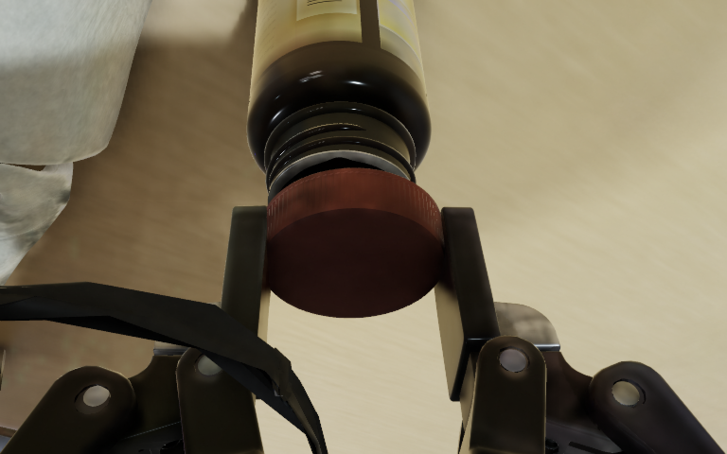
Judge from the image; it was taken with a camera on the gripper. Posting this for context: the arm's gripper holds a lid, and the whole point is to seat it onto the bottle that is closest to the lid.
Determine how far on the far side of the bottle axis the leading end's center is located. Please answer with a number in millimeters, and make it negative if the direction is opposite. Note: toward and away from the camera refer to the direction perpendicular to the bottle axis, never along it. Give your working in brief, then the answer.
Leading end at [351, 230], bottle at [341, 205]
Gap along the axis ≈ 9.2 mm
Pushed straight on, it lands at [350, 200]
Its miss has a component of 4.3 px towards the camera
Scale that way ≈ 2.81 px/mm
Offset = 4.3 / 2.81 = 1.5 mm
Answer: -1.5

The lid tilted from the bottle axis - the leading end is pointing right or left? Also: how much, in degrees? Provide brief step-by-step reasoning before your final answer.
Leading end at [351, 230]
10 mm back along its center line: [352, 266]
If it were straight, that would be at [353, 266]
The difference has a component of 0.3 px left
At about 4.58 px/mm, that's 0.3 / 4.58 = 0.1 mm
Its rear end leans asin(0.1 / 10) = 1° that way, so its leading end points right
Answer: Right, 1°
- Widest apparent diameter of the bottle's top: 146 px
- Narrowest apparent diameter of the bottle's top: 97 px
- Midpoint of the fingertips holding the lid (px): [351, 234]
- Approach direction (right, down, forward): [-0.04, -0.77, 0.64]
